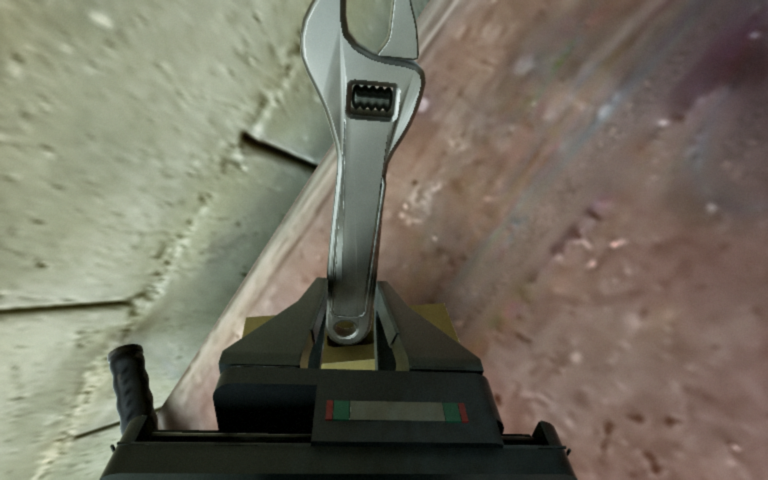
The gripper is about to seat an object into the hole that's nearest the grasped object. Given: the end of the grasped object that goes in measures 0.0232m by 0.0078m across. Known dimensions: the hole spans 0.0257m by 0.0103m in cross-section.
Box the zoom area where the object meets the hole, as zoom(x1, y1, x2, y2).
zoom(230, 210, 450, 430)
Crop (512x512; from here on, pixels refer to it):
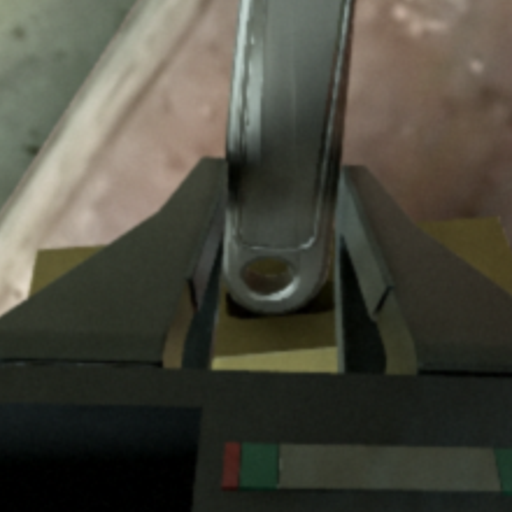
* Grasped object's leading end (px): [270, 307]
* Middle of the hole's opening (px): [283, 298]
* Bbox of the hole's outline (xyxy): [225, 279, 340, 319]
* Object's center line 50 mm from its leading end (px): [287, 123]
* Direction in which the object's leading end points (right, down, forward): [-0.12, 0.84, 0.53]
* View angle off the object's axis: 43°
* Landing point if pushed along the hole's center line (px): [270, 315]
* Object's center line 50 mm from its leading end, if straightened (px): [267, 125]
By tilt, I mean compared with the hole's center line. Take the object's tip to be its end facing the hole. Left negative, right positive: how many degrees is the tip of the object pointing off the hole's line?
-4°
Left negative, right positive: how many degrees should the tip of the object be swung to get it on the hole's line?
4°
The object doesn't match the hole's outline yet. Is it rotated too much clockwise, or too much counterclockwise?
It's rotated too much clockwise.
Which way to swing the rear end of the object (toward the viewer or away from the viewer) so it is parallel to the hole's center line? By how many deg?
Toward, 1°
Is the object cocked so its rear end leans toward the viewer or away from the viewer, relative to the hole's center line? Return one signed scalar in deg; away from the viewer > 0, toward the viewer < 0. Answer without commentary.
+1
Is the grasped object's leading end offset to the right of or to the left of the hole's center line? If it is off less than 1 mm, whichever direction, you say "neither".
Left
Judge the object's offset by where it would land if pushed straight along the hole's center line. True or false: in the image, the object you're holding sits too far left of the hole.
True
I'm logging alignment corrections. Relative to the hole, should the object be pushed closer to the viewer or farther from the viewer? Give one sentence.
It should be pushed farther from the viewer.
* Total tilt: 4°
